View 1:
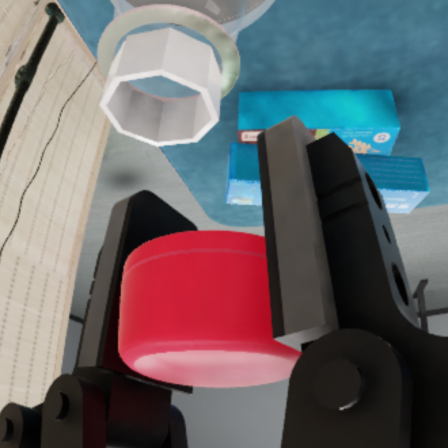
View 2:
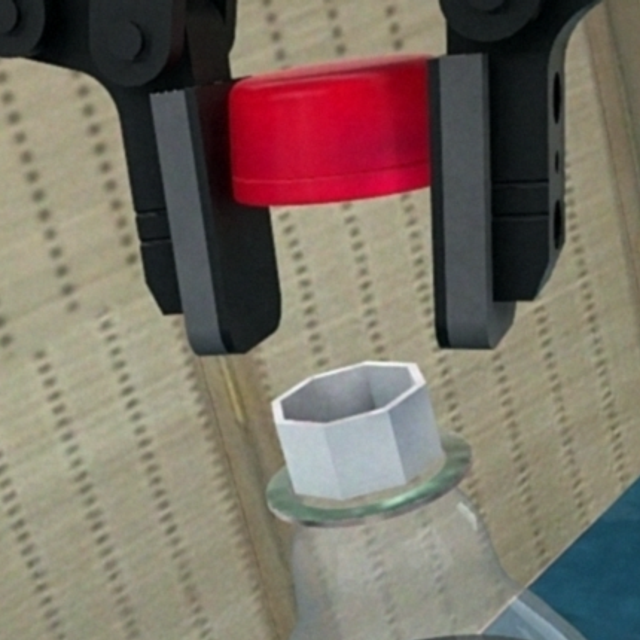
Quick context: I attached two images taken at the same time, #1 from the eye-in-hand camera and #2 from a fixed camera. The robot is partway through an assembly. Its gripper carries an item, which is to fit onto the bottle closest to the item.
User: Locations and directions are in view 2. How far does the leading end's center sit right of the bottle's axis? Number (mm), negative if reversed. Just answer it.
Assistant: 7.2
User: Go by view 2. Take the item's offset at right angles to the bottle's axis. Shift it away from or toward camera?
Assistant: Away
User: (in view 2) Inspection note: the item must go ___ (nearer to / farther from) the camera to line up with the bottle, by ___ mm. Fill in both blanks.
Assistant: Farther from, 11.9 mm
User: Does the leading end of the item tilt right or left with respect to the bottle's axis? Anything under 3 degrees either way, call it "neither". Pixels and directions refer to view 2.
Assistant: Left
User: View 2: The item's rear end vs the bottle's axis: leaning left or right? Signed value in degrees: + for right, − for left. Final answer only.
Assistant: 9
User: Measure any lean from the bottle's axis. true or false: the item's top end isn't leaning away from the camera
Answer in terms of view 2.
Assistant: false
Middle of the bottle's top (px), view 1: (158, 112)
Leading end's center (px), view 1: (216, 278)
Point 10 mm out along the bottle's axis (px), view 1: (151, 152)
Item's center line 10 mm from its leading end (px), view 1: (215, 335)
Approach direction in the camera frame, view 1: [0.02, -0.83, 0.56]
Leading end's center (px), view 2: (345, 186)
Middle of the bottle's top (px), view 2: (346, 392)
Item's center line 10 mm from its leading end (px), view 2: (338, 112)
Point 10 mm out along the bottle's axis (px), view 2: (330, 333)
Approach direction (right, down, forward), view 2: [0.30, 0.90, 0.33]
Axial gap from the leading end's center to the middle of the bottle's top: 34.1 mm
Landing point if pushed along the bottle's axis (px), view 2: (400, 408)
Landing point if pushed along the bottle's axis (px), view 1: (225, 116)
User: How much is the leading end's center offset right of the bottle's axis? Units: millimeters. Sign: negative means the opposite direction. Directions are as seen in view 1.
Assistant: 13.9
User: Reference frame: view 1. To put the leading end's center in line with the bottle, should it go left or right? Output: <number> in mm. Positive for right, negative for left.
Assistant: -13.9
